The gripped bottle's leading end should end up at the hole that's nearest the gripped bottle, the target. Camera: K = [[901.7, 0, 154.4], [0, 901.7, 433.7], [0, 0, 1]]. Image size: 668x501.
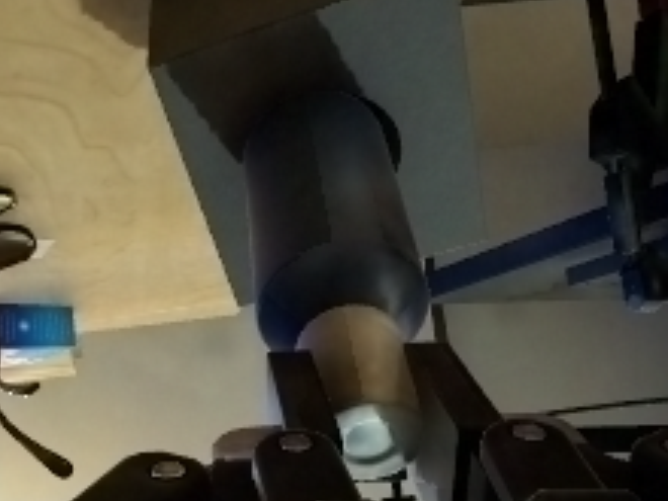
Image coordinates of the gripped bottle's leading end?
[312, 151]

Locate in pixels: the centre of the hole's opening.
[325, 162]

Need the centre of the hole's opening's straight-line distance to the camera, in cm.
25.3 cm

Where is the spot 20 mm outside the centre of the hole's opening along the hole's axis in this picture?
[334, 203]

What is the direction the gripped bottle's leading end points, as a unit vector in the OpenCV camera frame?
[0.01, -0.71, 0.70]

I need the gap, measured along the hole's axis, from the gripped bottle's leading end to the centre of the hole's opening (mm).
3 mm

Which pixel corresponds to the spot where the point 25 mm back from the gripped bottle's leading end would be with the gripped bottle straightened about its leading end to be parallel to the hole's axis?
[322, 204]

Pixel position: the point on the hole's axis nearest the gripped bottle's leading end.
[327, 168]

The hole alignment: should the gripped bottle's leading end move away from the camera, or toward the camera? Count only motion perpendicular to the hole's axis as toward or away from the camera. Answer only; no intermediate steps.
away

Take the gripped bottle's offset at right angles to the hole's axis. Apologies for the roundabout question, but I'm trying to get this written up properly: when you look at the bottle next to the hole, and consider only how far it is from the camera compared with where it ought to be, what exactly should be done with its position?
Move it farther from the camera

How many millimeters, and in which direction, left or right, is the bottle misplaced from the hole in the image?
3 mm, left

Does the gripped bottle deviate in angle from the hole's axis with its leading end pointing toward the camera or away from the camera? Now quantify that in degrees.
away, 1°

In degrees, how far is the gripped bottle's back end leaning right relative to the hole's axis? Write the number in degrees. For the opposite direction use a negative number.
+1

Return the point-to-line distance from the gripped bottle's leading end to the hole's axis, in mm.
7 mm
